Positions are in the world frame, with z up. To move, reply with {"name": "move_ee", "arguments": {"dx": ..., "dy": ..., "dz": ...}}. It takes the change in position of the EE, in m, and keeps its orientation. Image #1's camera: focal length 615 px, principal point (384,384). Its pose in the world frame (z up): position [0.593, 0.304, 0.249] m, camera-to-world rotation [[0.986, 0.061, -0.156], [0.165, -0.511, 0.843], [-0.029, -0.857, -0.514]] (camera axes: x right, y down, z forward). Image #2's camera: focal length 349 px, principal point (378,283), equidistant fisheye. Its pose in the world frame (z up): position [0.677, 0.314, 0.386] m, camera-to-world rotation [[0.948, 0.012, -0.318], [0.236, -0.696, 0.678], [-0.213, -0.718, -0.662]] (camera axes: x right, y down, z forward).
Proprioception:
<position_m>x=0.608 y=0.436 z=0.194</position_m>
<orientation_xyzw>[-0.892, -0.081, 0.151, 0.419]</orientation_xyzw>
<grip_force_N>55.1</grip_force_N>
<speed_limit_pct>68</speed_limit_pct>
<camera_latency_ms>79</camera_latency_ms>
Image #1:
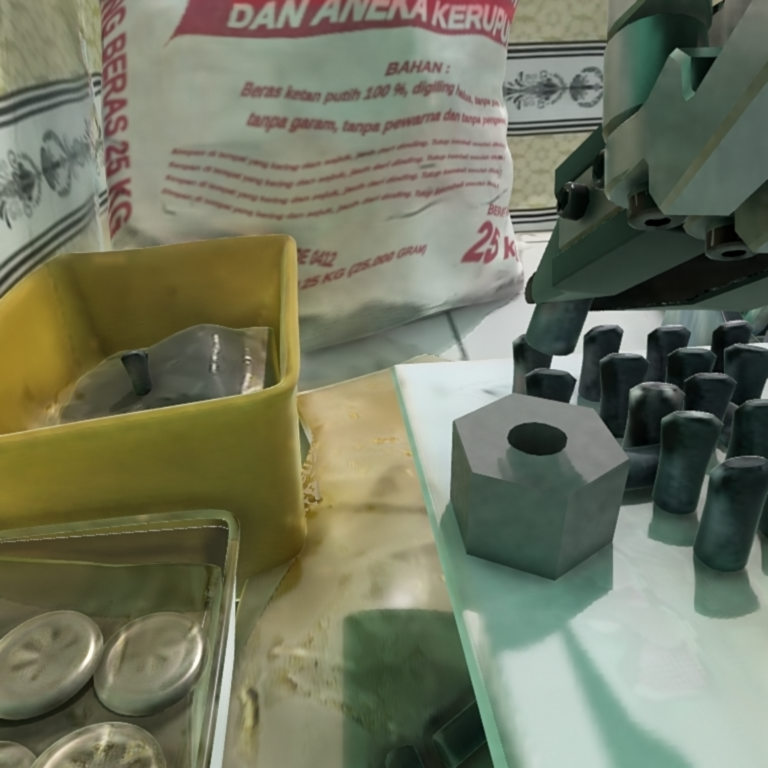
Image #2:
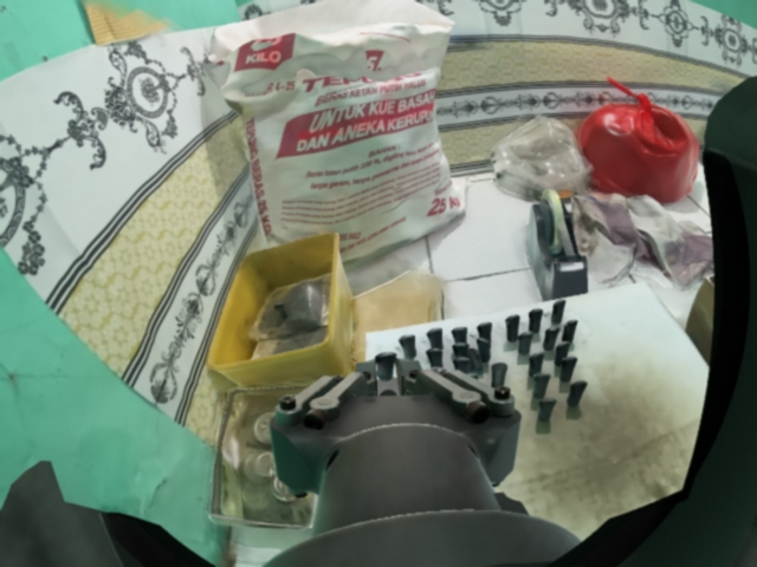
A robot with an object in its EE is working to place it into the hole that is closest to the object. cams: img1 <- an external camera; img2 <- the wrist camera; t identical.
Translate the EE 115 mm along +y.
{"name": "move_ee", "arguments": {"dx": 0.000, "dy": 0.115, "dz": 0.000}}

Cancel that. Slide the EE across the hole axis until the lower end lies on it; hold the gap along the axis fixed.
{"name": "move_ee", "arguments": {"dx": -0.001, "dy": -0.007, "dz": 0.000}}
